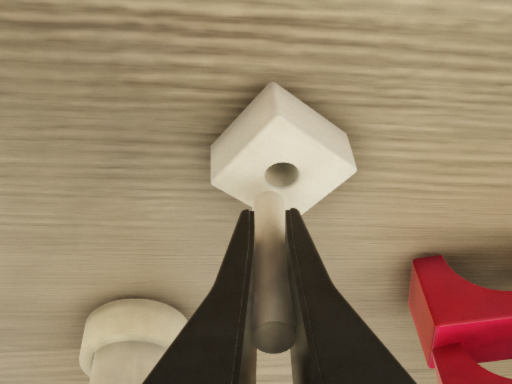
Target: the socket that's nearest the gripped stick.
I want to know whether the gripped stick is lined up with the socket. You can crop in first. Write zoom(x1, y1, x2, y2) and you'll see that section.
zoom(160, 100, 390, 330)
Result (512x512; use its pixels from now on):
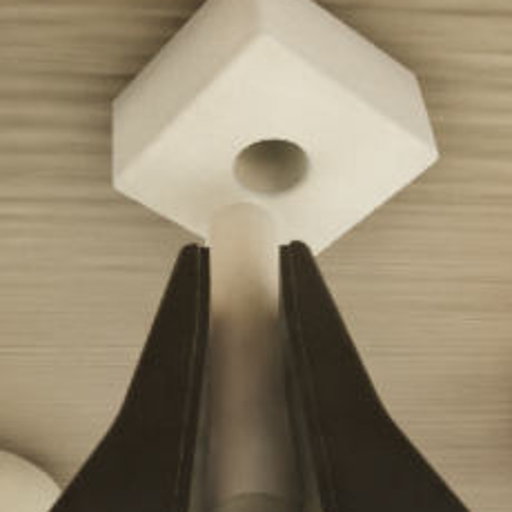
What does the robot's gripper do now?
Tilt the gripped stick's tail end 2 deg to the right and 12 deg further from the camera, pivoting on its leading end. Shift the gripped stick 4.5 mm to the right and 4.1 mm nearer to the camera. Then push it straight in.
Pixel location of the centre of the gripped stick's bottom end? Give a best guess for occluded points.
(242, 232)
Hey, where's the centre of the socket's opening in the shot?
(271, 171)
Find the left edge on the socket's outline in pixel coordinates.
(232, 176)
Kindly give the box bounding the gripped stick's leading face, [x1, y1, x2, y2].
[205, 200, 279, 263]
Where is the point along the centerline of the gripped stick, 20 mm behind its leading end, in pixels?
(246, 332)
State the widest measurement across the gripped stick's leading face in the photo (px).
74
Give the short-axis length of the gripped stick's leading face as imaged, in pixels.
62
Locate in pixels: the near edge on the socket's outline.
(268, 141)
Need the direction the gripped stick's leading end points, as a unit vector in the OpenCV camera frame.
[0.00, -0.52, 0.85]
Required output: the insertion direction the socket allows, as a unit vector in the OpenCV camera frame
[-0.06, -0.69, 0.72]
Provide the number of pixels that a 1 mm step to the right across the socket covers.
8.2
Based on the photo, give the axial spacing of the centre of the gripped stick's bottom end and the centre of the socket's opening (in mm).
5.8
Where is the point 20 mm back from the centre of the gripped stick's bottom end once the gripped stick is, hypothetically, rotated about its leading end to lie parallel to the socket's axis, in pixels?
(256, 360)
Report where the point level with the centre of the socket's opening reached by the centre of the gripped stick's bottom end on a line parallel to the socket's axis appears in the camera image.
(238, 200)
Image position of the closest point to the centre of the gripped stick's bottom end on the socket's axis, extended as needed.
(276, 203)
